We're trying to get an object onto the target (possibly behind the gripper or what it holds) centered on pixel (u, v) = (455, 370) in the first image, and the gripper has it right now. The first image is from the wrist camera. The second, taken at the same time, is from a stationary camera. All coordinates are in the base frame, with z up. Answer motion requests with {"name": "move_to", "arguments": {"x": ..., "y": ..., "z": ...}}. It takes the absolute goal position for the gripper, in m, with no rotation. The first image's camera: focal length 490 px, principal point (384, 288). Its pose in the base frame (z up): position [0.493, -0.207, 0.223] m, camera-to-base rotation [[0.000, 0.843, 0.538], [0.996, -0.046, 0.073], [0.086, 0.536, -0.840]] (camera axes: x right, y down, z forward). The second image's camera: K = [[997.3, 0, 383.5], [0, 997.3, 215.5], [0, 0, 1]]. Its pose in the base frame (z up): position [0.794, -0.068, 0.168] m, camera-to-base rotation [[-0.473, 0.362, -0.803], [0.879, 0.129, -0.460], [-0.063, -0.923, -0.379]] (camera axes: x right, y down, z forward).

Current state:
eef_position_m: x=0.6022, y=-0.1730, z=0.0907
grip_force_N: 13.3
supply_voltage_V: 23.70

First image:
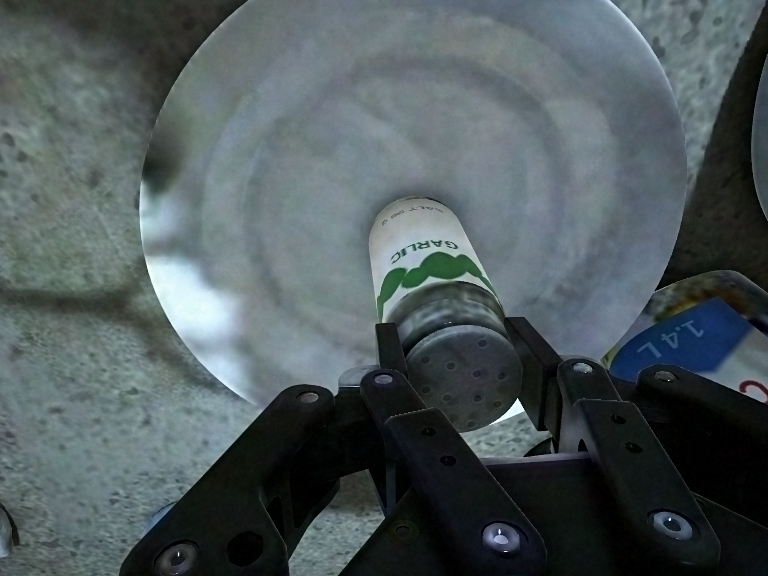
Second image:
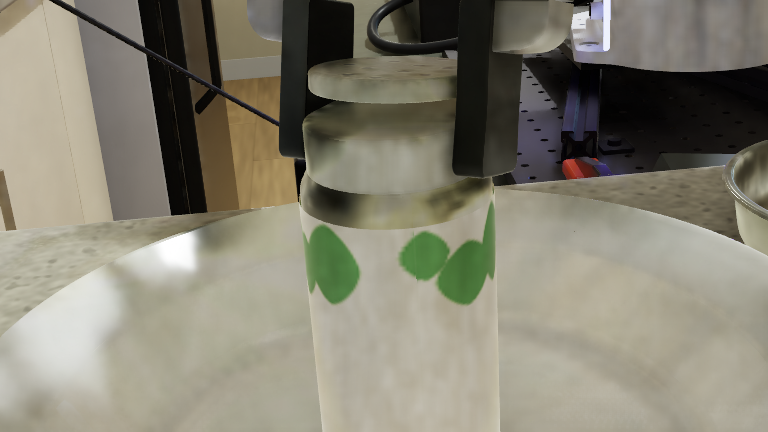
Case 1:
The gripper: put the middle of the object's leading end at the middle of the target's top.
{"name": "move_to", "arguments": {"x": 0.6043, "y": -0.1729, "z": 0.0856}}
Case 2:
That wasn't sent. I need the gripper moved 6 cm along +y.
{"name": "move_to", "arguments": {"x": 0.6022, "y": -0.1130, "z": 0.0907}}
